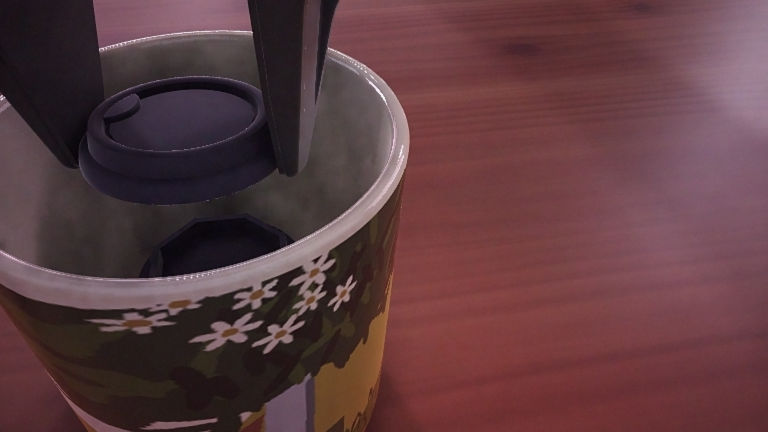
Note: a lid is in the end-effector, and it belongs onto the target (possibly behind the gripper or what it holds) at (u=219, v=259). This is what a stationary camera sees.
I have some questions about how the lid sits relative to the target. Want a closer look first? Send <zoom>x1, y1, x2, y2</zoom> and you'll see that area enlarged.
<zoom>0, 20, 380, 400</zoom>
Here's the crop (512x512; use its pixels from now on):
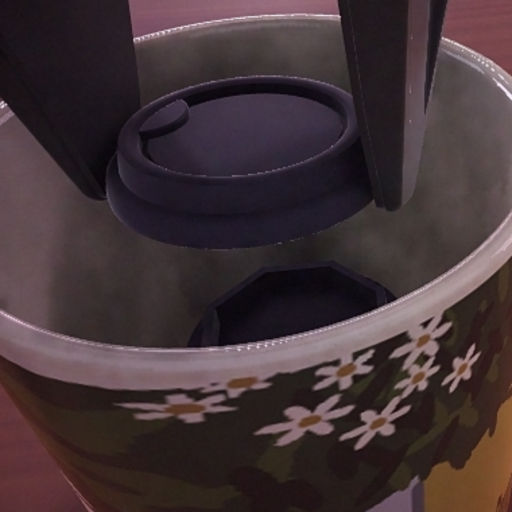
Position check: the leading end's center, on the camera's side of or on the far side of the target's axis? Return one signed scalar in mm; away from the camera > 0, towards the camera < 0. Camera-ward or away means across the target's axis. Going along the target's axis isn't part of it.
-2.3
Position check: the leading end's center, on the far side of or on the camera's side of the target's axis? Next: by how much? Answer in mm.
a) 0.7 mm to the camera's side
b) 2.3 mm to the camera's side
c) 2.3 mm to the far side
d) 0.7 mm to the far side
b
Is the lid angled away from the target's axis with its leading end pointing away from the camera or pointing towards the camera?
towards
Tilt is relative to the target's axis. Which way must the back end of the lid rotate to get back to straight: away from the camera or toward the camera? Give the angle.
Toward the camera, 5°
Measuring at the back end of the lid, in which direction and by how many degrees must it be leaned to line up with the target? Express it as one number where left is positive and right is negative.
+2°
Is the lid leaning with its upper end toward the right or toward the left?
Its upper end is leaning toward the right.
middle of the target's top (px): (296, 322)
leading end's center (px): (253, 173)
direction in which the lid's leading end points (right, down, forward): [-0.01, 0.81, 0.58]
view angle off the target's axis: 47°
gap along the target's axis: 30.3 mm
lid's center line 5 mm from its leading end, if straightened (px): (246, 141)
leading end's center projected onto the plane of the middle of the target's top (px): (289, 334)
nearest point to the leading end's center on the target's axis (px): (261, 162)
